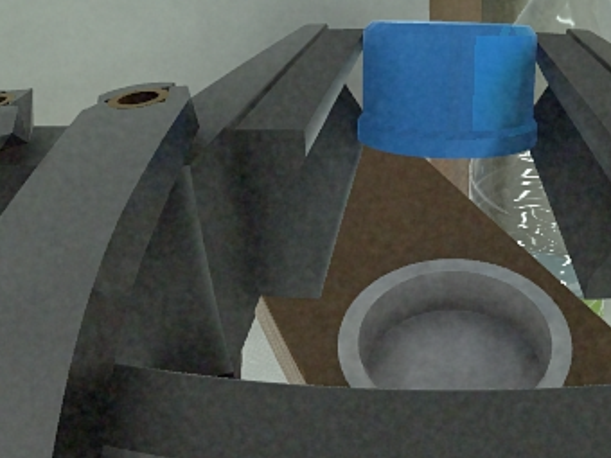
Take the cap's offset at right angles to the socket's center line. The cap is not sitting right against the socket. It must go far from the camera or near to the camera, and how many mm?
Near to the camera, by 20 mm.

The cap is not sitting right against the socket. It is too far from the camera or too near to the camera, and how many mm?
Too far from the camera, by 20 mm.

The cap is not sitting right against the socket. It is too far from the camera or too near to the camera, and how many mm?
Too far from the camera, by 20 mm.

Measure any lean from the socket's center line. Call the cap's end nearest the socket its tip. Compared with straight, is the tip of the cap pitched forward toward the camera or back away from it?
The tip is pitched forward toward the camera.

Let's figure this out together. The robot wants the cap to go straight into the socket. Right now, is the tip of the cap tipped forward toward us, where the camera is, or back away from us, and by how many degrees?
Forward toward us, 18.3 degrees.

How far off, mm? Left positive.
3 mm
